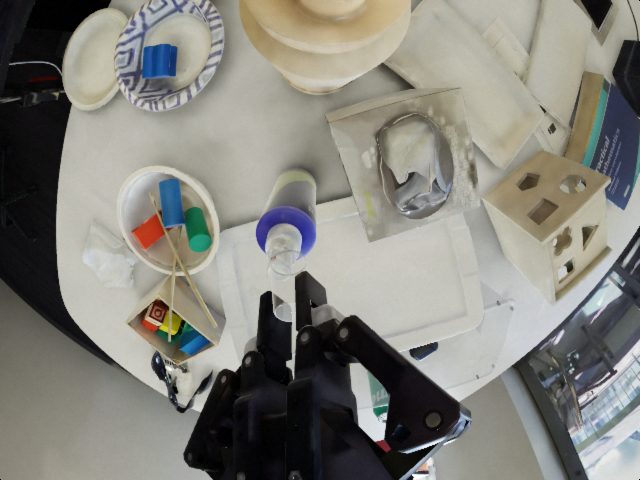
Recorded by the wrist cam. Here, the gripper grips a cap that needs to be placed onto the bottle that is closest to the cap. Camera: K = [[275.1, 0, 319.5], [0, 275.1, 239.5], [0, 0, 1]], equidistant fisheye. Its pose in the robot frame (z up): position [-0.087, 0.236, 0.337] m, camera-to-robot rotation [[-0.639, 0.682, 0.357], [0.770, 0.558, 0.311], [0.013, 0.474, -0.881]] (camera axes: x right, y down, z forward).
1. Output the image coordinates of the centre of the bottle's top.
(278, 272)
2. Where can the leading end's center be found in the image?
(288, 263)
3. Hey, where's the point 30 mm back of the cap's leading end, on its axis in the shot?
(292, 302)
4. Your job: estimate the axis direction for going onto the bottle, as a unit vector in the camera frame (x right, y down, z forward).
[-0.01, -0.47, 0.88]
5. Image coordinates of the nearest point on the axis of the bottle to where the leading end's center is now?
(277, 276)
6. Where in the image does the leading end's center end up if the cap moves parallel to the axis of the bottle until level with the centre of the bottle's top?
(289, 259)
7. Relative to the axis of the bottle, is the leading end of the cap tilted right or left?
left
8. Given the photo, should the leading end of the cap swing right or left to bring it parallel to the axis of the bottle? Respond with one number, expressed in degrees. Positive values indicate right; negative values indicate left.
+10
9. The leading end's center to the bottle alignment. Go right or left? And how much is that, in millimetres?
left, 5.2 mm
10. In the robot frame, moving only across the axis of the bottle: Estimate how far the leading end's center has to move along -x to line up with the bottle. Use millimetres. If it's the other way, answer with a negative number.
-13.0
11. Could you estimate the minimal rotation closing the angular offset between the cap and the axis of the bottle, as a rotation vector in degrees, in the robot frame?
[14, -6, 0]
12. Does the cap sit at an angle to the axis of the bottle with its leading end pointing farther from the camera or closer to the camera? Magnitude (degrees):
closer, 12°
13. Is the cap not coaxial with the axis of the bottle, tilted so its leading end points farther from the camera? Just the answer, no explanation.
no
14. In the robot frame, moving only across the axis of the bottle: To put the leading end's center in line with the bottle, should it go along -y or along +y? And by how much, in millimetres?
+y, 0.8 mm
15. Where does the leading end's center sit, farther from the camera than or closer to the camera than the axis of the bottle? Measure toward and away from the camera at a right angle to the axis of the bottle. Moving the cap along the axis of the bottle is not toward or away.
closer
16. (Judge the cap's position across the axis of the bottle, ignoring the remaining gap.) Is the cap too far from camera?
No
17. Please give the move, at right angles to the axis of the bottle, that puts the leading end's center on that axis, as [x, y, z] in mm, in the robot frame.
[13.0, 0.8, 0.0]
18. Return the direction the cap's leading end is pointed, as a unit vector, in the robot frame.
[-0.10, -0.25, -0.96]
